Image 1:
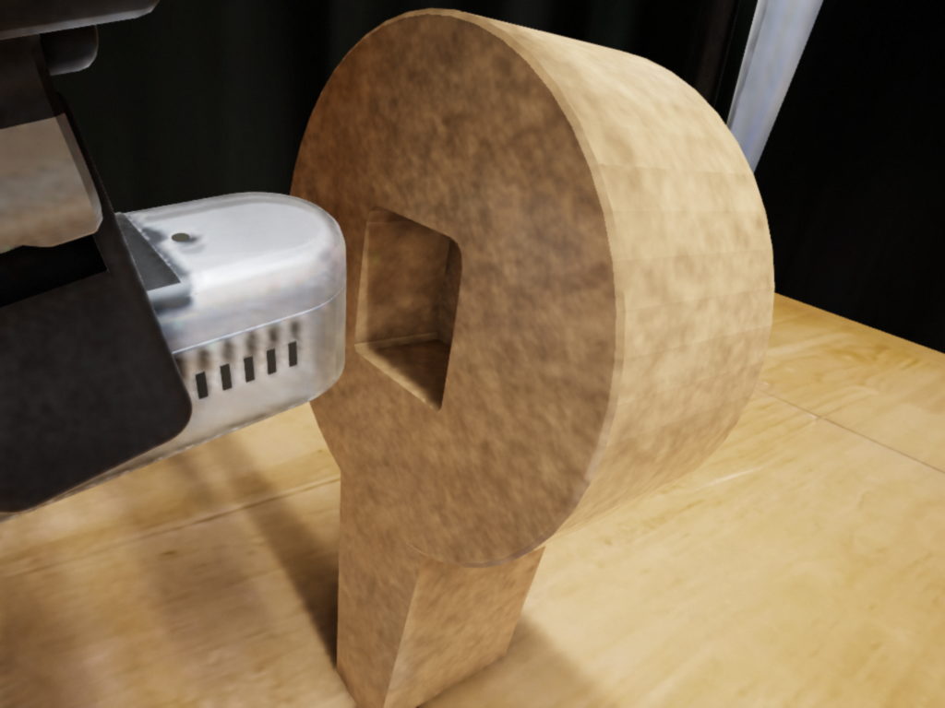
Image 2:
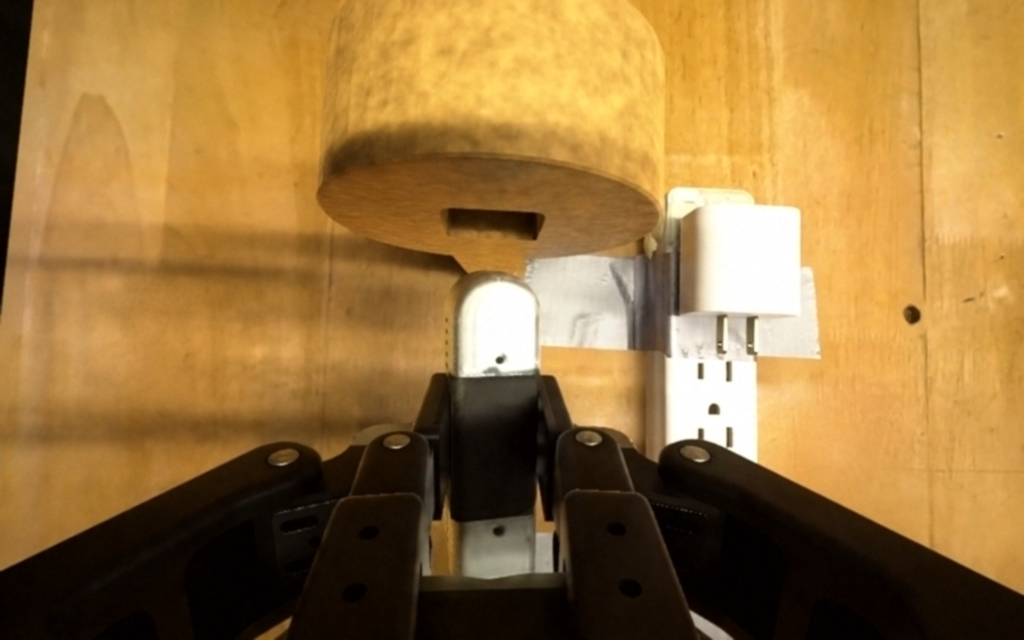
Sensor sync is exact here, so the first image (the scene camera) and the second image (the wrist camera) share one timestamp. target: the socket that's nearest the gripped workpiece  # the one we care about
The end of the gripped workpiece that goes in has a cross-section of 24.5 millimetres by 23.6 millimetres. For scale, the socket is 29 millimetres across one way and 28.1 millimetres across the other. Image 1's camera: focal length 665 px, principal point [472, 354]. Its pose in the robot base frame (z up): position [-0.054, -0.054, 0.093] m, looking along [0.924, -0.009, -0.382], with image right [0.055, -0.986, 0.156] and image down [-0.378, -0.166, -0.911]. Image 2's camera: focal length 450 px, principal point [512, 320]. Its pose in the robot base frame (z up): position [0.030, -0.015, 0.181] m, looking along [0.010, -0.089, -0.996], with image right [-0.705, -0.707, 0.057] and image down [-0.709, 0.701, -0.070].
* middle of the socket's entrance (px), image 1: [402, 304]
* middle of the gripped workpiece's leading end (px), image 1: [334, 279]
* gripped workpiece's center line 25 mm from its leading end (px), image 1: [170, 326]
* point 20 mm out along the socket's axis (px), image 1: [294, 315]
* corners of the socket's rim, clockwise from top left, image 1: [367, 200], [467, 244], [440, 414], [353, 349]
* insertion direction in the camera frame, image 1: [0.76, -0.14, 0.64]
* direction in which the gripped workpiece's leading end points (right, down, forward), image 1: [0.75, -0.31, 0.58]
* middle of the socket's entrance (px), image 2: [492, 226]
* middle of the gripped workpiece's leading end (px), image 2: [491, 270]
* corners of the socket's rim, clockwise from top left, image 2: [436, 207], [548, 212], [536, 240], [447, 236]
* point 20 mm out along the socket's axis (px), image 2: [489, 296]
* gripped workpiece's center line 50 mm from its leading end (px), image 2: [489, 449]
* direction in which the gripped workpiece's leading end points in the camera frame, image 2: [0.01, -0.99, -0.11]
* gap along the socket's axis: 14 mm
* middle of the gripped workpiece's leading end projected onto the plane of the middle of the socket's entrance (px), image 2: [493, 220]
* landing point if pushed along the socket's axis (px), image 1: [406, 274]
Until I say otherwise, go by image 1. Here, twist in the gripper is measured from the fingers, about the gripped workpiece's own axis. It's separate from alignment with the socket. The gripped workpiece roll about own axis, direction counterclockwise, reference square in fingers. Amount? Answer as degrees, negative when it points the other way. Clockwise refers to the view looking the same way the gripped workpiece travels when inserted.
-10
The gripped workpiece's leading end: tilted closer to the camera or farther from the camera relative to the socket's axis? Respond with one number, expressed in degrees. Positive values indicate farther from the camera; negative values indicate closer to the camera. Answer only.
-2
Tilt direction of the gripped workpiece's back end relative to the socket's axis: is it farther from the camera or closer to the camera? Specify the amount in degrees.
farther, 2 deg
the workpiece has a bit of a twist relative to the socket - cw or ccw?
cw
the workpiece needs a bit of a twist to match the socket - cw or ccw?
ccw
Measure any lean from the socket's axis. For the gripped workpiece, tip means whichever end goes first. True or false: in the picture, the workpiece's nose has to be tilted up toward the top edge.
False
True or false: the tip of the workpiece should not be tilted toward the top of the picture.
True
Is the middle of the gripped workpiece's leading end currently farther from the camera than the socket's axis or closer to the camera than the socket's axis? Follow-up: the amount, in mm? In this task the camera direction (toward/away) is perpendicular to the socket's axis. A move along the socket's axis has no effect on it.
closer, 2 mm
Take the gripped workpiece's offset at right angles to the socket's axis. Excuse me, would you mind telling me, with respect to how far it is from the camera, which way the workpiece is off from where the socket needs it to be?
Too near the camera
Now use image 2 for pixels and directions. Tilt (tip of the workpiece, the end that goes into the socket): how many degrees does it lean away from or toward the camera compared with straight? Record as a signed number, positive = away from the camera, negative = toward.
-11°
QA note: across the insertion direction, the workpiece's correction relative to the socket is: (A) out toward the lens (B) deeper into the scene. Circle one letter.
B
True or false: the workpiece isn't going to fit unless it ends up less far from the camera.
False
